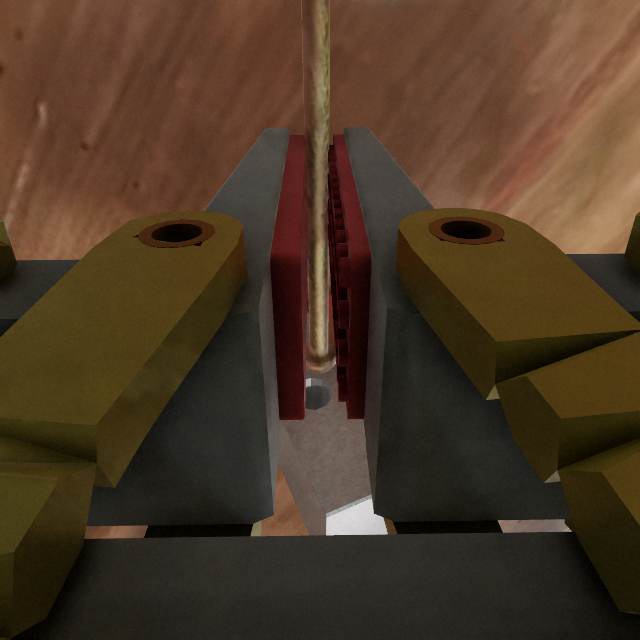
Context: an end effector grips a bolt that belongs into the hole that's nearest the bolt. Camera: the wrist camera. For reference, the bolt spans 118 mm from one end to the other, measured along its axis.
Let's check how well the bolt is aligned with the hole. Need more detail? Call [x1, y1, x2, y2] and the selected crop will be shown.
[230, 270, 440, 480]
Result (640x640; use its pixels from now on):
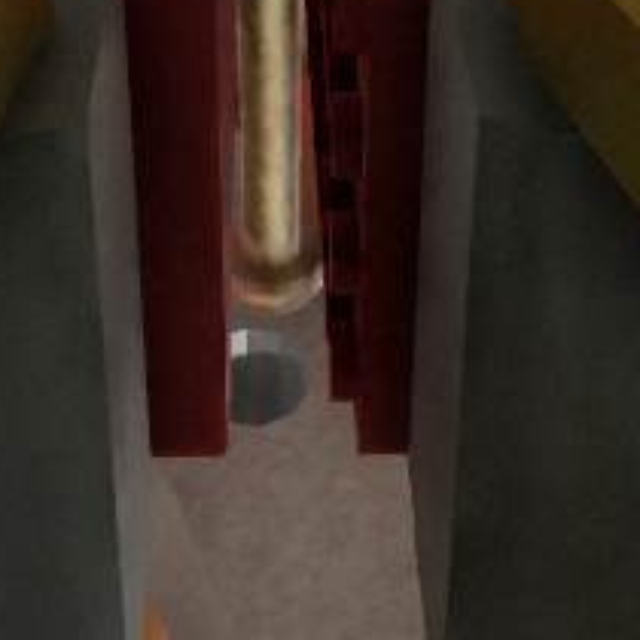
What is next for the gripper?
Swing the bolt's tail end 5° closer to the camera, pivoting on its leading end. Shift the bolt 1.7 mm left and 0.7 mm closer to the camera. Then guide it straight in.
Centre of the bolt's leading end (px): (271, 282)
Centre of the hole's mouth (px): (251, 376)
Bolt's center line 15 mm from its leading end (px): (270, 144)
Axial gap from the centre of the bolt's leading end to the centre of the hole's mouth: 12.0 mm
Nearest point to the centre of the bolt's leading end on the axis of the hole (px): (251, 289)
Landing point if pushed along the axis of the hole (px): (271, 370)
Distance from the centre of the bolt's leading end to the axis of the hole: 1.8 mm
